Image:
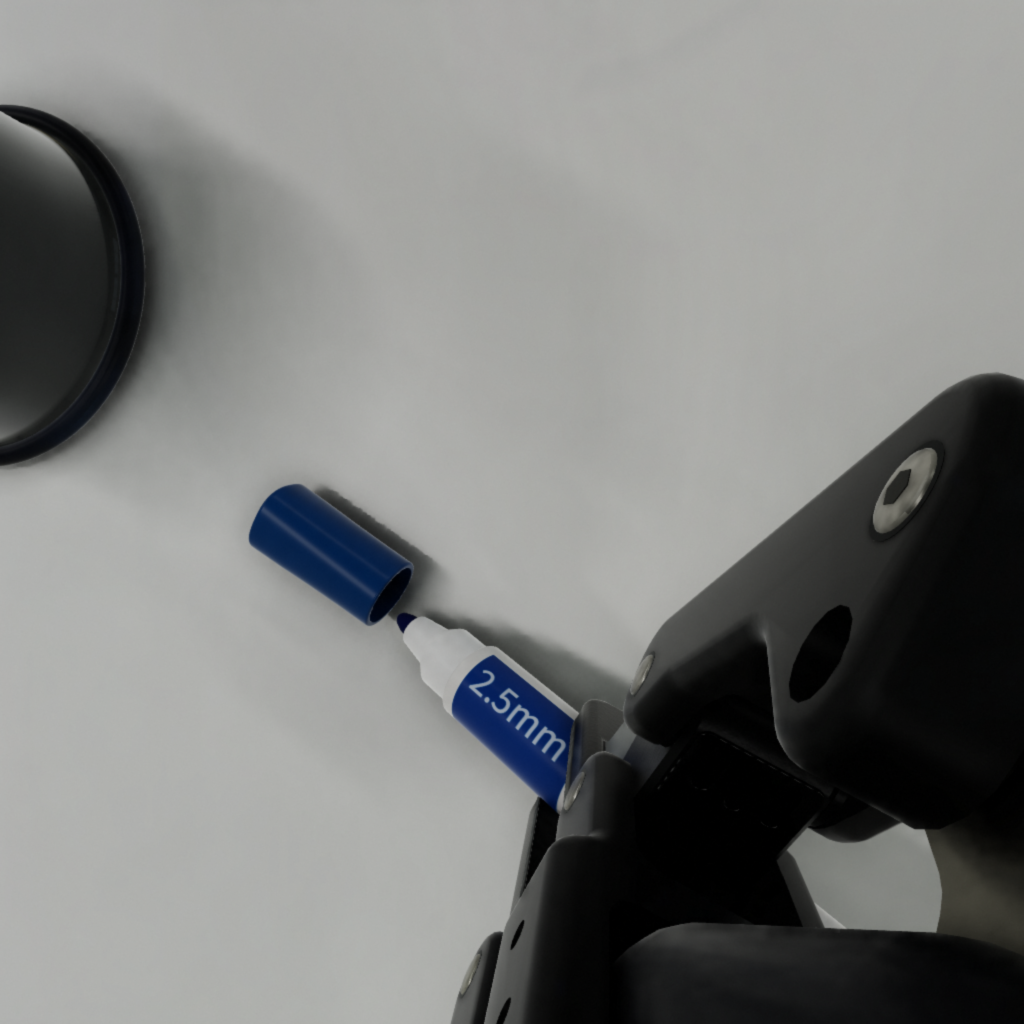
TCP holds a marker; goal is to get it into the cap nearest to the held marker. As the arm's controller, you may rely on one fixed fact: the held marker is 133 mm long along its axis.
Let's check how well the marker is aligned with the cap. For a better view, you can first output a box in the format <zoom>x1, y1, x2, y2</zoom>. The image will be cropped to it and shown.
<zoom>360, 520, 540, 700</zoom>
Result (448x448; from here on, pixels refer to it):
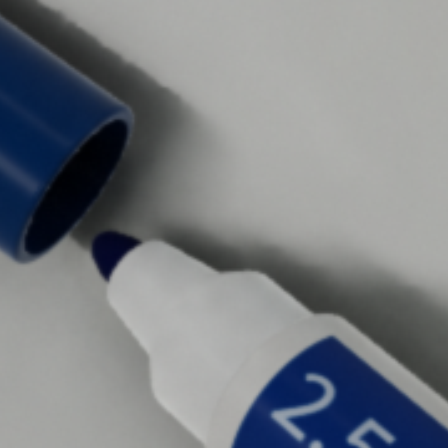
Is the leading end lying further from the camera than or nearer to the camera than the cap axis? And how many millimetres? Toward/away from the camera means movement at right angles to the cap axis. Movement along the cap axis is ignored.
further, 1.4 mm
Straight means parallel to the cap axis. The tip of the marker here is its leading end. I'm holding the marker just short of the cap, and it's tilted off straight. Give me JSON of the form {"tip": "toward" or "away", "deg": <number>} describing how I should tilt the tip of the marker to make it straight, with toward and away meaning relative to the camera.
{"tip": "toward", "deg": 23}
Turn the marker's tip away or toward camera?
toward
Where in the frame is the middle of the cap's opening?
(77, 187)
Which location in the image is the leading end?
(96, 238)
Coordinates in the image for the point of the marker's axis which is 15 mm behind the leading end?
(208, 334)
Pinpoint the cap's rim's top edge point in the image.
(125, 121)
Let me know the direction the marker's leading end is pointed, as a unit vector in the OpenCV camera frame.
[-0.69, -0.44, 0.58]
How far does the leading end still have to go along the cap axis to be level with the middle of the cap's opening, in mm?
3.7 mm
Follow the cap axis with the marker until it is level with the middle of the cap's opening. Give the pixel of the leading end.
(63, 214)
